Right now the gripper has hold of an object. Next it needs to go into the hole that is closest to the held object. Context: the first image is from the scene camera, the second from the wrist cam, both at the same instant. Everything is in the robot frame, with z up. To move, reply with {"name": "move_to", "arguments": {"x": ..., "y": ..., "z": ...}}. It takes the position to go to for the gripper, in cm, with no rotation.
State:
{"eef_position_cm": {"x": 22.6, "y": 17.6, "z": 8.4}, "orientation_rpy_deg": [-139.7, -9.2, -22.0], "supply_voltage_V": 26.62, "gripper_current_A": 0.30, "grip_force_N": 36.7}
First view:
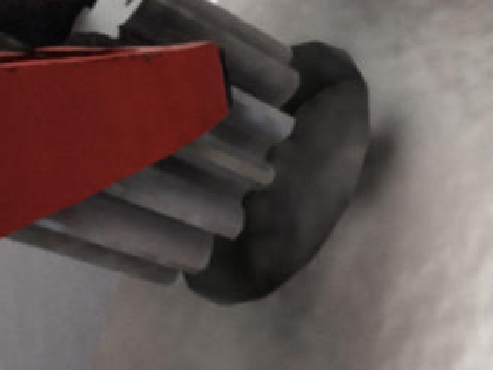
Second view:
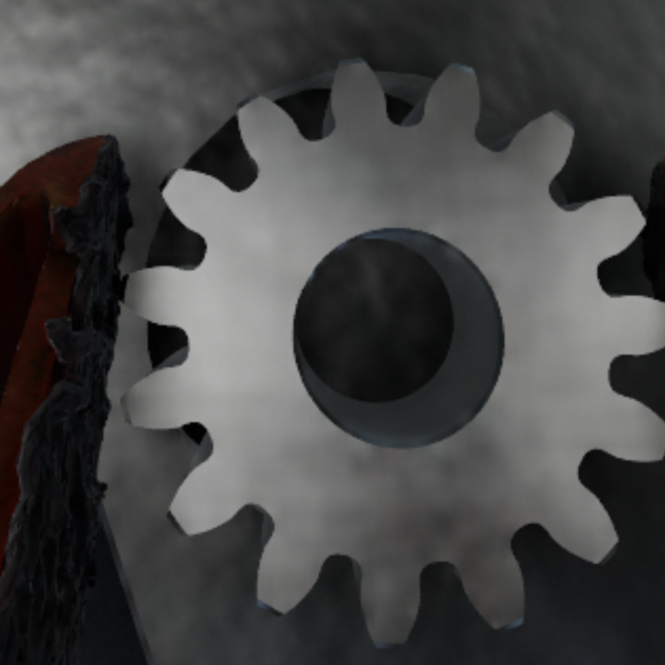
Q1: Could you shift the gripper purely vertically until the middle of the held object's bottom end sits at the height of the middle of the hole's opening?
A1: {"name": "move_to", "arguments": {"x": 22.6, "y": 17.6, "z": 7.7}}
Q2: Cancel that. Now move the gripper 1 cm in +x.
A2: {"name": "move_to", "arguments": {"x": 23.6, "y": 17.6, "z": 8.4}}
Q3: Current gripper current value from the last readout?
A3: 0.30 A
